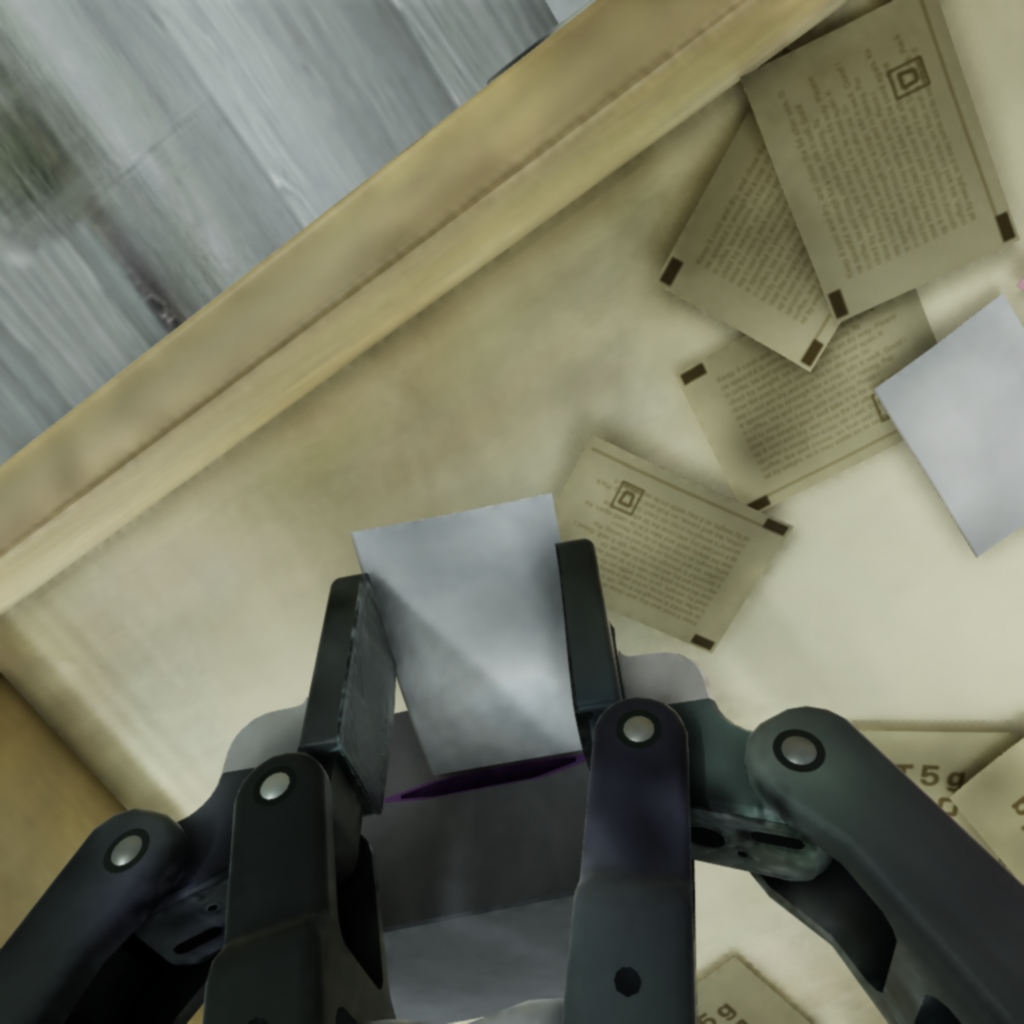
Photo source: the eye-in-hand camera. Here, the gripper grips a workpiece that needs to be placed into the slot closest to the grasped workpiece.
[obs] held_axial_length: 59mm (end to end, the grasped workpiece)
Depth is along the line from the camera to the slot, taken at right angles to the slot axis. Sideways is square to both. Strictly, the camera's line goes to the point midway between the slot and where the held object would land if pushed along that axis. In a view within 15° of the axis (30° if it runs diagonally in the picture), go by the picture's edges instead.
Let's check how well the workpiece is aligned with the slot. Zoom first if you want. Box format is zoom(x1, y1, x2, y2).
zoom(300, 420, 710, 830)
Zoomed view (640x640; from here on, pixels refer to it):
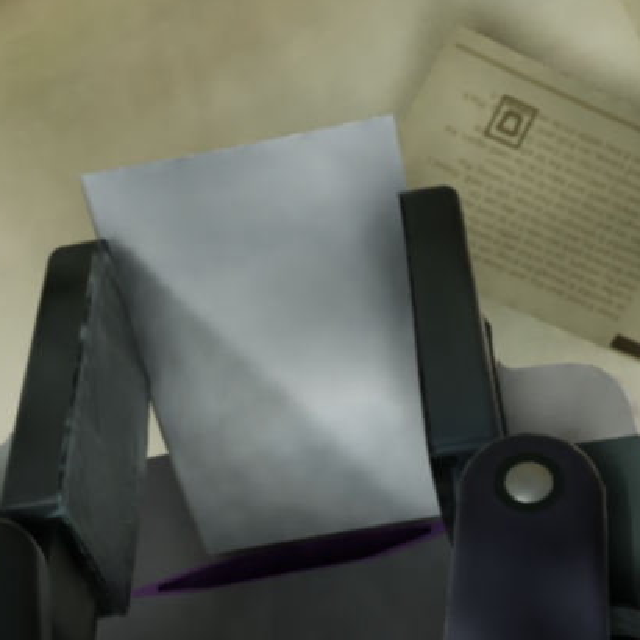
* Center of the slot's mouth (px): (292, 559)
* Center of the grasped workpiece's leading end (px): (340, 534)
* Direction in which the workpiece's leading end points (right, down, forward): [0.23, 0.90, 0.36]
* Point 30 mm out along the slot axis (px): (225, 419)
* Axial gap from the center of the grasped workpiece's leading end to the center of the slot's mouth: 1.0 mm
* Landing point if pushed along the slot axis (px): (342, 538)

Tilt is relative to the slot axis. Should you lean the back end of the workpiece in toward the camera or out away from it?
toward

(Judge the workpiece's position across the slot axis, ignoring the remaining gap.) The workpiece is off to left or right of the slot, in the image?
Right

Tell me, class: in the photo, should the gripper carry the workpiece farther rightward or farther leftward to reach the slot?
It should carry it farther leftward.

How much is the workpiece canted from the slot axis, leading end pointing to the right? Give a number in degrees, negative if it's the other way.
-5.9

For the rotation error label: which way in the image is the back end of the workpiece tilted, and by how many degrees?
Right, 5.9°
